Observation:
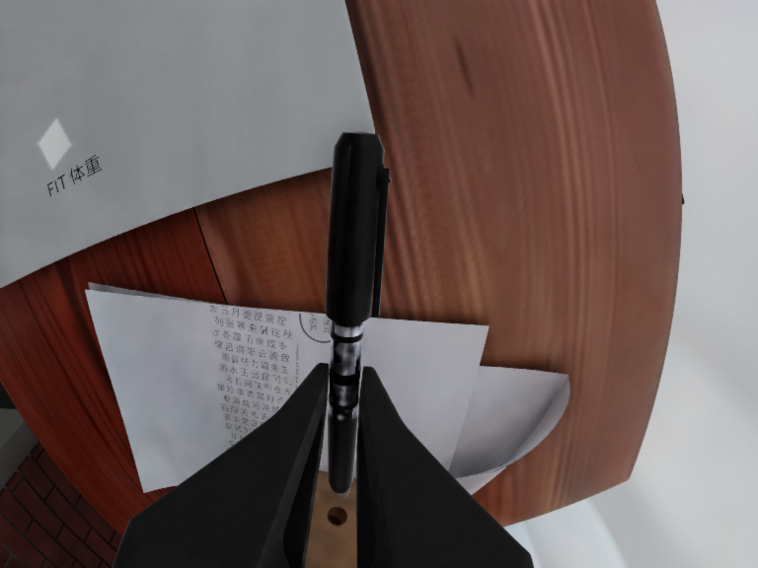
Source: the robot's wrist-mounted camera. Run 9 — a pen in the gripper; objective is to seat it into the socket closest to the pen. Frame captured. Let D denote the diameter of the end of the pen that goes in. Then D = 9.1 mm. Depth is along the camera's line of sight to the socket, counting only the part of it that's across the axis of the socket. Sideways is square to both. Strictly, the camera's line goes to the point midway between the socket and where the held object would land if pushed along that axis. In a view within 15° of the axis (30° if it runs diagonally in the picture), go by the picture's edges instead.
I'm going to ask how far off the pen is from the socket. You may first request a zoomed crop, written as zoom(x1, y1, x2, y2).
zoom(300, 450, 400, 550)
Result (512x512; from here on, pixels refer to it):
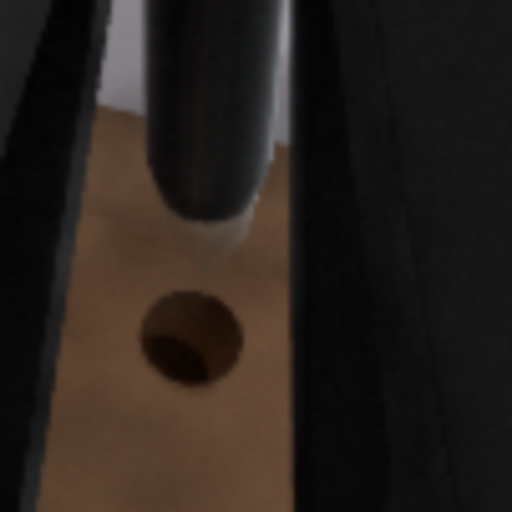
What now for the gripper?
Tilt the pen's rear end 16° right and 9° towards the camera, pivoting on its leading end. Shift the pen 0.21 cm right and 0.15 cm away from the camera. Then slide it straight in.
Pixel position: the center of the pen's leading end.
(204, 278)
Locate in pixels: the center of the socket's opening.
(191, 337)
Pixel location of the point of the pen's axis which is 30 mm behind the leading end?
(210, 71)
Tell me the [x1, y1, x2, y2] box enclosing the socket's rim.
[139, 290, 242, 384]
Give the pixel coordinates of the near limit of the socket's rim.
(163, 376)
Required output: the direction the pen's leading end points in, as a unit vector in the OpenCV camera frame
[-0.09, 0.91, 0.41]
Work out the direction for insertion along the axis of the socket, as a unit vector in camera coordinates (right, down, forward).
[-0.26, 0.75, 0.61]
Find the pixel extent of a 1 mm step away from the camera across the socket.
9.6
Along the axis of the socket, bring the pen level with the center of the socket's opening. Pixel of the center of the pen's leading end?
(164, 336)
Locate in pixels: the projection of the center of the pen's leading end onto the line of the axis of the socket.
(235, 278)
